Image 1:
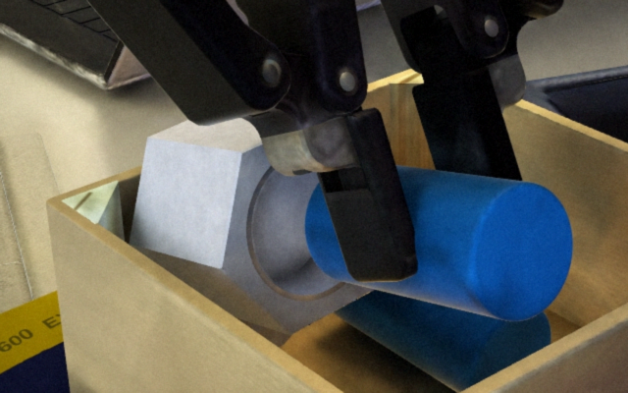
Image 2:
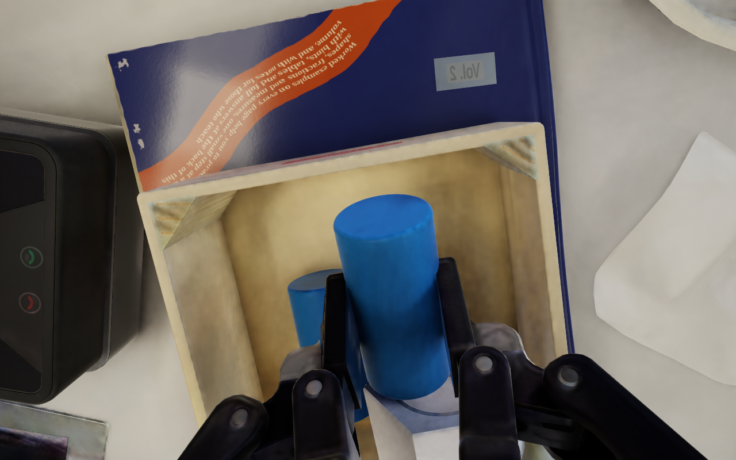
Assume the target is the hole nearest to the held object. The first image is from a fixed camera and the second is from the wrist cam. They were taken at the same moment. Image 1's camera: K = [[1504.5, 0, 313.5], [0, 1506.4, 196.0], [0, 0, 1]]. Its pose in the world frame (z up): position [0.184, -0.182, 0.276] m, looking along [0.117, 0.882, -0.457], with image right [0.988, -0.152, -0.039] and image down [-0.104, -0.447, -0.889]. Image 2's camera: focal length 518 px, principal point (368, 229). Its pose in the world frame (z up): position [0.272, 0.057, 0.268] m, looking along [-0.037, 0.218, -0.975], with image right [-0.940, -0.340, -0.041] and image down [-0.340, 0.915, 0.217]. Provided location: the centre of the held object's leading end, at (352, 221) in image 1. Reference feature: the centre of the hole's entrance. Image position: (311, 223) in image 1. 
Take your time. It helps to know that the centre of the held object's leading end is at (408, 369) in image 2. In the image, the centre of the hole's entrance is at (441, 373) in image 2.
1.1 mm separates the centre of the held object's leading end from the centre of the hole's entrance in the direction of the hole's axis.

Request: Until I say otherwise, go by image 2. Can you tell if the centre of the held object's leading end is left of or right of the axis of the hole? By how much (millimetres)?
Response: Left, 10.8 mm

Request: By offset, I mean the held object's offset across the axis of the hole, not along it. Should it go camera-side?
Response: Yes.

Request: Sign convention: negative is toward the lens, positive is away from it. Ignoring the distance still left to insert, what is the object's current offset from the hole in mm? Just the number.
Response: 3.0

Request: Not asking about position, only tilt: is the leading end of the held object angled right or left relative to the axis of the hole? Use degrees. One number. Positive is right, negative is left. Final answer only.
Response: 0

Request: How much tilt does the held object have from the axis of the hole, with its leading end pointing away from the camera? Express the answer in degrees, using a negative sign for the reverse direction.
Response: 1
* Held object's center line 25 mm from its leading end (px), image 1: (418, 233)
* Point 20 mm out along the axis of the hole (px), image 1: (363, 234)
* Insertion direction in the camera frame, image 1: [-0.59, -0.11, 0.80]
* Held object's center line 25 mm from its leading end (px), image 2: (398, 310)
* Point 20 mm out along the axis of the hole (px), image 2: (434, 326)
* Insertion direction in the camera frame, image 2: [0.17, 0.88, 0.44]
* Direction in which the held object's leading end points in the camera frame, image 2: [0.17, 0.88, 0.45]
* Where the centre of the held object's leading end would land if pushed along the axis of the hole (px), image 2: (409, 371)
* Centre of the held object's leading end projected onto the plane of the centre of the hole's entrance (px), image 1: (349, 220)

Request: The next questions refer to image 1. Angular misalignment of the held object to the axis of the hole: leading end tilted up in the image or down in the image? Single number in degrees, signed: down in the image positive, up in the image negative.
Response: 1

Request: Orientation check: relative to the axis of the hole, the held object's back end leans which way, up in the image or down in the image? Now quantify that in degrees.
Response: Up, 1°

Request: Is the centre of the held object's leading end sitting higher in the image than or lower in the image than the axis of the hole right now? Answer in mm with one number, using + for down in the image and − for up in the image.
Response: -2.5

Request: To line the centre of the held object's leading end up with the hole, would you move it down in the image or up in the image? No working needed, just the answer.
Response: Down
